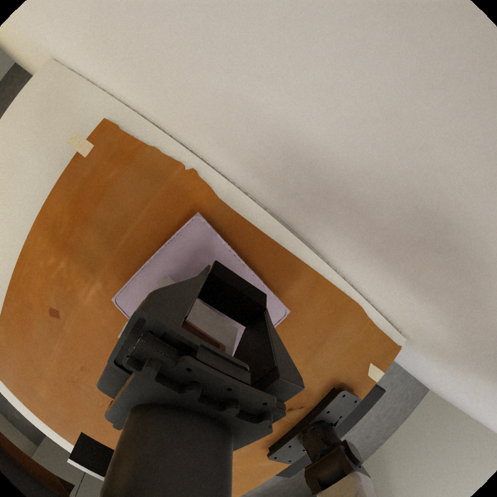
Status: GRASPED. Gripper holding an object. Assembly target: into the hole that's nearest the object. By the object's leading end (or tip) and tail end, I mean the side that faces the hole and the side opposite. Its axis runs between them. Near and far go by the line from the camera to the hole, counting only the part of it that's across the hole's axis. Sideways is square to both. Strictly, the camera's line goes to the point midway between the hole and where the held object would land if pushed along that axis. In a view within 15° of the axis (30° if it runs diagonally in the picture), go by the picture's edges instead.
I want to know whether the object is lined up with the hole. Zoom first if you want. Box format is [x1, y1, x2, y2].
[90, 240, 260, 410]
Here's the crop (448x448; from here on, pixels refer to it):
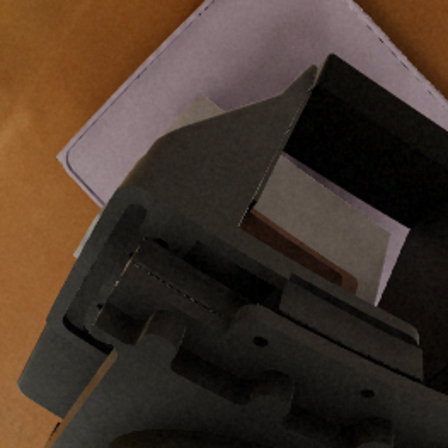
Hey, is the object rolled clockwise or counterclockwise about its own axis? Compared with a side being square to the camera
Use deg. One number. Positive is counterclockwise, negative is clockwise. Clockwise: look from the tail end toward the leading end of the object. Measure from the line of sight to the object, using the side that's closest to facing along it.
18.9
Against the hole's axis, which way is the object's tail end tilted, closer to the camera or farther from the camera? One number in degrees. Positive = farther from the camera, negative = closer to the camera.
-3.2
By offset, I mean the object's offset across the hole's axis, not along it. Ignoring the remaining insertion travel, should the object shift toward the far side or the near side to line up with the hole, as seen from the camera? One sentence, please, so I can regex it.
It should shift toward the near side.
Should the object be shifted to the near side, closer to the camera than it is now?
Yes
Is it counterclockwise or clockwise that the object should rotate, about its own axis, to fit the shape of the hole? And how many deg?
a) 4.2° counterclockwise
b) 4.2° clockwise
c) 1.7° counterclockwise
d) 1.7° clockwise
b
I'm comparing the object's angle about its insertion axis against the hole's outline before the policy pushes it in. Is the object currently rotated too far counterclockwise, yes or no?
Yes.
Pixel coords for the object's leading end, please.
(347, 169)
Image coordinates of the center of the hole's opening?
(264, 254)
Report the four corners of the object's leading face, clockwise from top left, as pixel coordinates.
(286, 104), (416, 188), (411, 232), (268, 144)
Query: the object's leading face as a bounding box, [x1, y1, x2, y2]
[268, 104, 416, 232]
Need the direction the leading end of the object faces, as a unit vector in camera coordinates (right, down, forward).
[-0.61, 0.68, 0.40]
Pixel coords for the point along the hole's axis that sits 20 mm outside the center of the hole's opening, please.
(300, 220)
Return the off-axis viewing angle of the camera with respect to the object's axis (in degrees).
51.4°
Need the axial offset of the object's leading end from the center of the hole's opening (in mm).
27.1 mm
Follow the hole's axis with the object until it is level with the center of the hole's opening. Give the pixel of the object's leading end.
(300, 215)
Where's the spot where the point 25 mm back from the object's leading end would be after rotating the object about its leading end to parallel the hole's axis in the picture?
(399, 118)
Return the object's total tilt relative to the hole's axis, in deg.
3.2°
